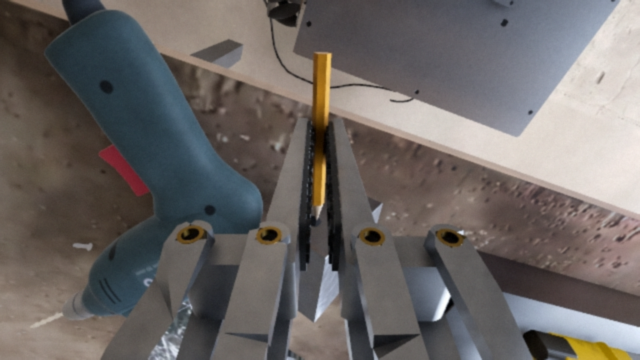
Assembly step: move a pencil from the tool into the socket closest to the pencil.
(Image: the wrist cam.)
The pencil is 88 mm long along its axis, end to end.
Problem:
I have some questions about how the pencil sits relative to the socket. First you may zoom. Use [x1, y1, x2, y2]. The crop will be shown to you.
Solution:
[270, 170, 370, 270]
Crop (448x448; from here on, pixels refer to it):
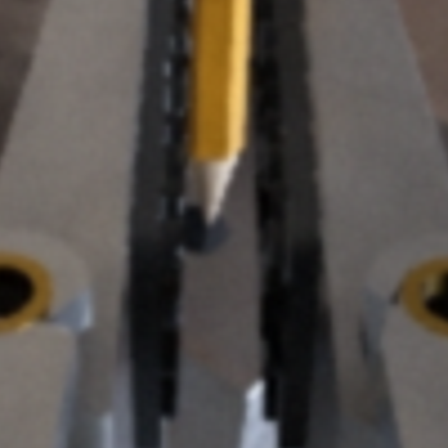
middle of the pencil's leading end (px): (209, 224)
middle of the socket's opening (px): (188, 227)
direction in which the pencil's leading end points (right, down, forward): [-0.03, 0.87, 0.48]
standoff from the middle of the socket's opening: 0.0028 m
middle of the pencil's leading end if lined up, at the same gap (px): (190, 210)
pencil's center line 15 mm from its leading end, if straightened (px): (223, 127)
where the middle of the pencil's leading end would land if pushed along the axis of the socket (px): (206, 241)
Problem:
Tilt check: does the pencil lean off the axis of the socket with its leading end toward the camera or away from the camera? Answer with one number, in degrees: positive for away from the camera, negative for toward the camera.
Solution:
-1.3
